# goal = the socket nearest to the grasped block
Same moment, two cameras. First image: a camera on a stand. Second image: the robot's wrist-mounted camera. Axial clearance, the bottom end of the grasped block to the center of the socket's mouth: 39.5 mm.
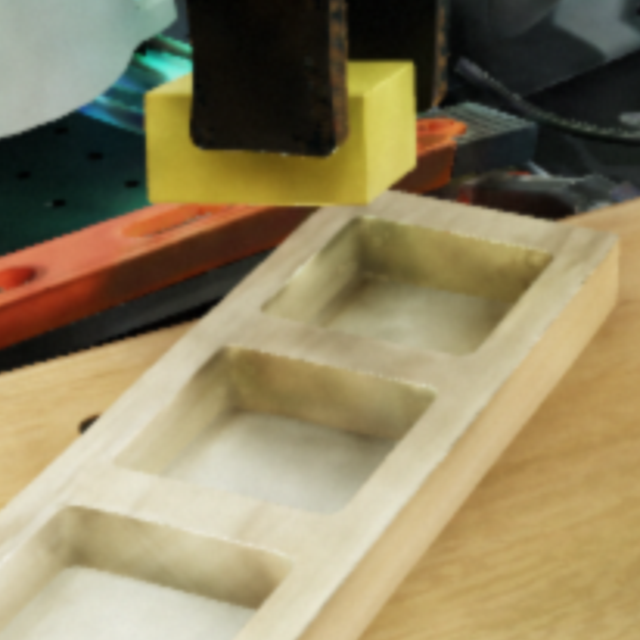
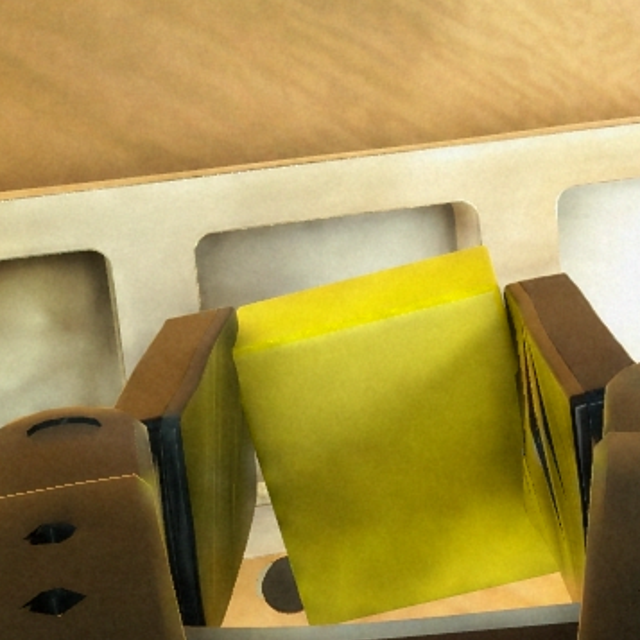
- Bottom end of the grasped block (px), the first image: (286, 185)
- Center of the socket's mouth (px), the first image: (277, 426)
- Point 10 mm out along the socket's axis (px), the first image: (274, 368)
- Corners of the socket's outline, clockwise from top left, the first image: (102, 464), (224, 345), (444, 389), (337, 517)
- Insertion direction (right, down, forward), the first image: [0.02, 0.89, 0.46]
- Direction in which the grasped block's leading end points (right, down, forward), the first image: [0.04, 0.97, 0.24]
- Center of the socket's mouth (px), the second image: (350, 353)
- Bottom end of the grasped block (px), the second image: (398, 408)
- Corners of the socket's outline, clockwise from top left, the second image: (190, 235), (475, 197), (500, 464), (225, 510)
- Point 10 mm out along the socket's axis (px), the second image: (365, 369)
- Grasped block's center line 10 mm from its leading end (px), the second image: (400, 444)
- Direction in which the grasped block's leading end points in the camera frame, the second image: [0.00, -0.28, 0.96]
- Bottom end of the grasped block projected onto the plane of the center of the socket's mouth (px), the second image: (334, 339)
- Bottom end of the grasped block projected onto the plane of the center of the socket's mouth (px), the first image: (296, 422)

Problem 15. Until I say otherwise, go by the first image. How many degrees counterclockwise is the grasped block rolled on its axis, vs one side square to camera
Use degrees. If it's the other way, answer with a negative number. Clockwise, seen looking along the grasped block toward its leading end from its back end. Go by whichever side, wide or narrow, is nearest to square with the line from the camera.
-18

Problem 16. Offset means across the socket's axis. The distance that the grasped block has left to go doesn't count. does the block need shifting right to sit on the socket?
no

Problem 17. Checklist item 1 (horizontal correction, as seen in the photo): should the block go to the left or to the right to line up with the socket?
Left

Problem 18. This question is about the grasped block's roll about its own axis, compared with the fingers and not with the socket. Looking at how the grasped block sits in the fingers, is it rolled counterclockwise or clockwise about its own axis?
Counterclockwise

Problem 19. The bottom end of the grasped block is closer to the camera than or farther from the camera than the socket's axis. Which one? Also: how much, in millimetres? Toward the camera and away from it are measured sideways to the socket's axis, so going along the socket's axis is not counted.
0.8 mm farther

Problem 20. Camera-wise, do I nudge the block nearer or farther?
nearer

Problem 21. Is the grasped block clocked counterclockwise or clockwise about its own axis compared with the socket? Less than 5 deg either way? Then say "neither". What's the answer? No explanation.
Counterclockwise

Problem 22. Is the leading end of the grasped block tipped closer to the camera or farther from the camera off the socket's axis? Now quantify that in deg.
14 deg closer
